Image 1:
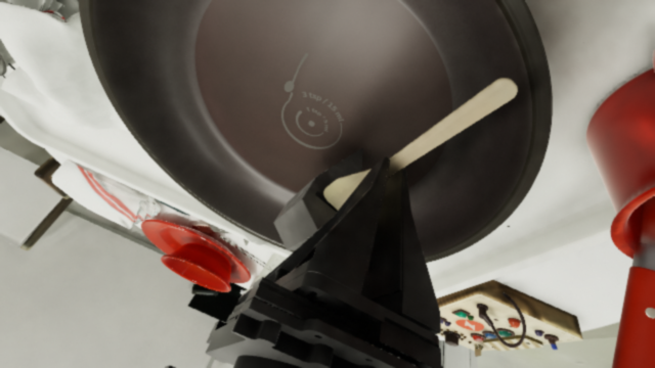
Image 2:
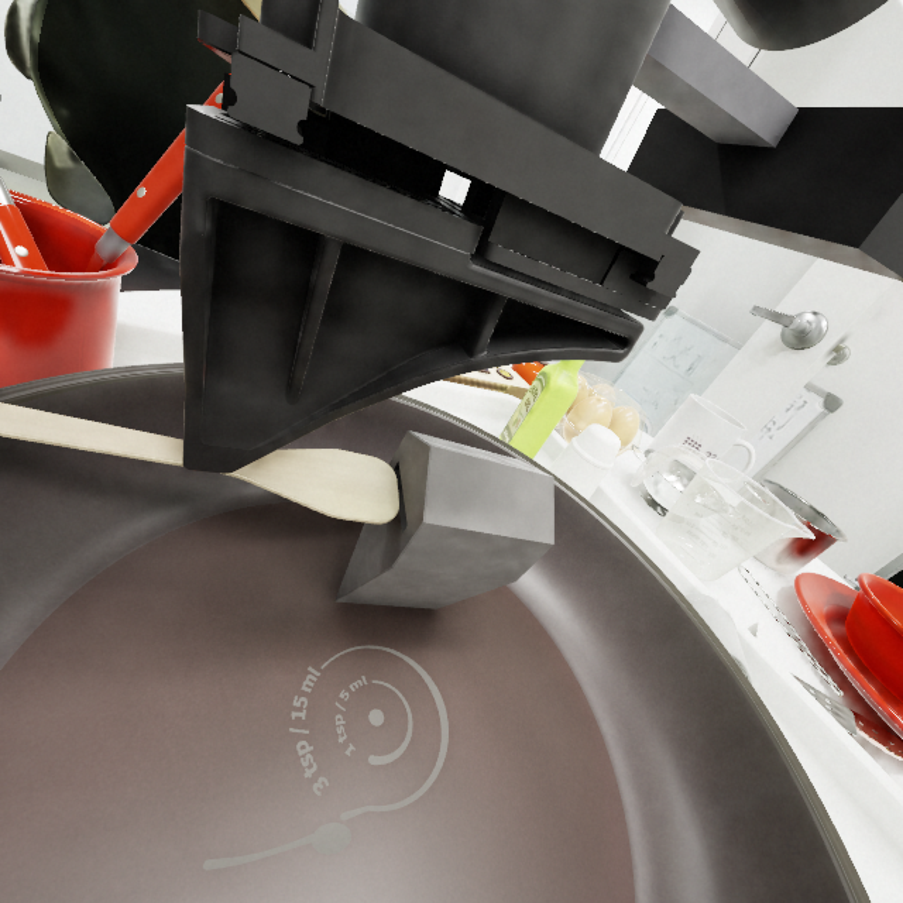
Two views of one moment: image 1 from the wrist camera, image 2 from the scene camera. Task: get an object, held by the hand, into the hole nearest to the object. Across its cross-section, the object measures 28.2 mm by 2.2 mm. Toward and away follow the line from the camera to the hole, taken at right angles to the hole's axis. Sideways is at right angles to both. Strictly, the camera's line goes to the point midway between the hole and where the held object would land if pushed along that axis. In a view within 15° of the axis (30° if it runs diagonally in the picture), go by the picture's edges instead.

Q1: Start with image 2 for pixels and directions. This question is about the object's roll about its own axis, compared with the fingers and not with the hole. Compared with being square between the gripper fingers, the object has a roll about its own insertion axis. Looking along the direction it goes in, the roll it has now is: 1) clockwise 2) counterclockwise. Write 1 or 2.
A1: 1
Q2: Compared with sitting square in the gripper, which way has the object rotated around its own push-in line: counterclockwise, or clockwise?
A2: It has rotated clockwise, by 12 degrees.
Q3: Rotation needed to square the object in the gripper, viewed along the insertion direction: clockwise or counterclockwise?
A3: Counterclockwise
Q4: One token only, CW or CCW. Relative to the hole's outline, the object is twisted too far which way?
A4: CW
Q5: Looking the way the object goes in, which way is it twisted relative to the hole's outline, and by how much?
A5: Clockwise, 4°
